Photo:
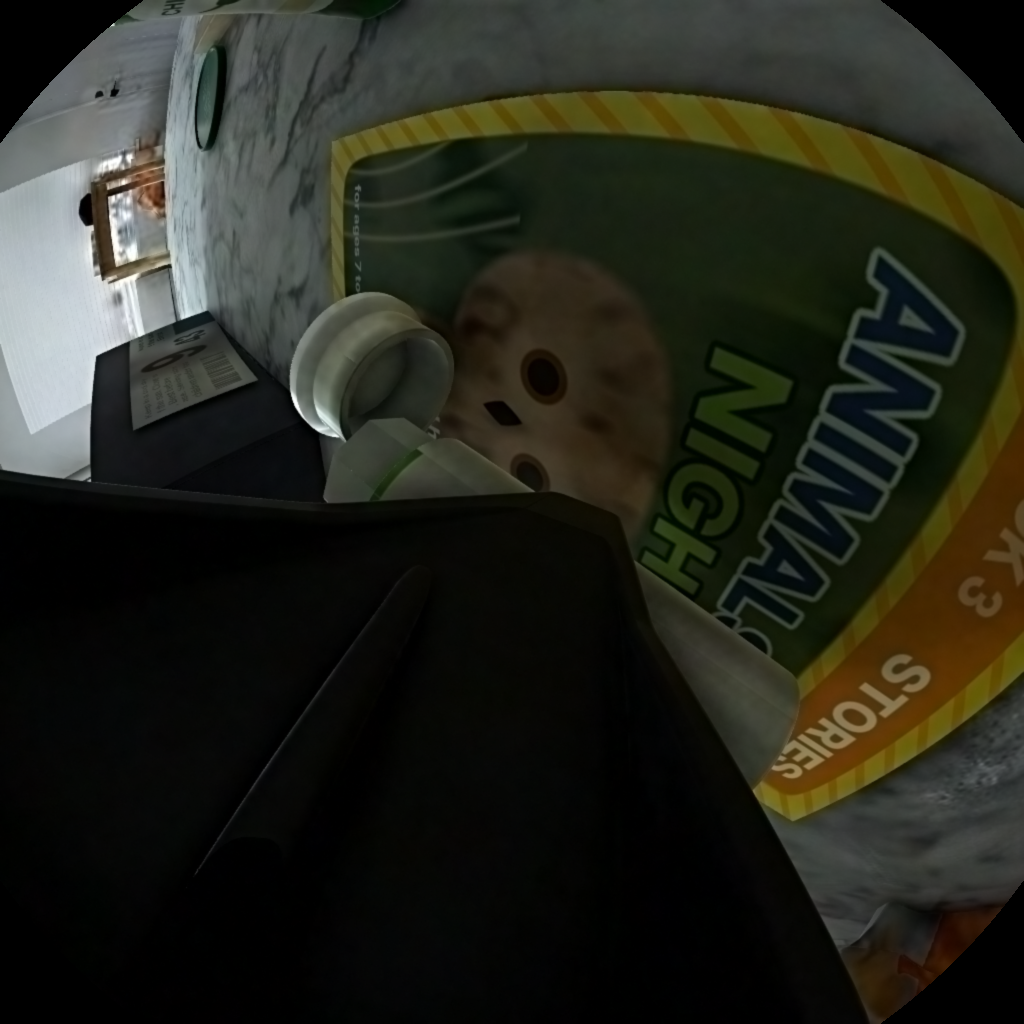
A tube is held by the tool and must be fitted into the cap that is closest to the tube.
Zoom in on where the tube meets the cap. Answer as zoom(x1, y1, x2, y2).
zoom(140, 220, 530, 610)
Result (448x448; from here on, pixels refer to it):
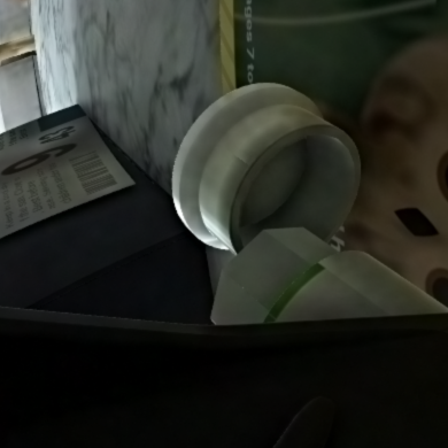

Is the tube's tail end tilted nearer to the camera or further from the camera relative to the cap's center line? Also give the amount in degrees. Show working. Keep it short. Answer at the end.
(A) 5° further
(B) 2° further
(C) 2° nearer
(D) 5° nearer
Leading end at [265, 285]
10 mm back along its center line: [303, 315]
If it were straight, that would be at [300, 317]
The difference has a component of 1.1 px further from the camera
At about 3.36 px/mm, that's 1.1 / 3.36 = 0.3 mm
Its tail end leans asin(0.3 / 10) = 2° that way, so its leading end points nearer to the camera
So: B

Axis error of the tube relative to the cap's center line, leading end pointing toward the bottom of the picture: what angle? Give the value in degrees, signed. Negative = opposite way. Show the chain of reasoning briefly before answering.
Leading end at [265, 285]
10 mm back along its center line: [303, 315]
If it were straight, that would be at [300, 317]
The difference has a component of 2.6 px toward the top of the picture
At about 6.04 px/mm, that's 2.6 / 6.04 = 0.4 mm
Its tail end leans asin(0.4 / 10) = 2° that way, so its leading end points toward the bottom of the picture
So: 2

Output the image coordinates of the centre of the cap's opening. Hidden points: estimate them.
[300, 201]

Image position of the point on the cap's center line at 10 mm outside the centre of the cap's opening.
[336, 228]

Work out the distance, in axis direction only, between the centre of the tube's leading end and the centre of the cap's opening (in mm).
3.6 mm

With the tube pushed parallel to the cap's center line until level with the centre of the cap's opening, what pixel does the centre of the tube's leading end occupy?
[254, 274]

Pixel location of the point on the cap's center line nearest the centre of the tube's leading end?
[312, 210]
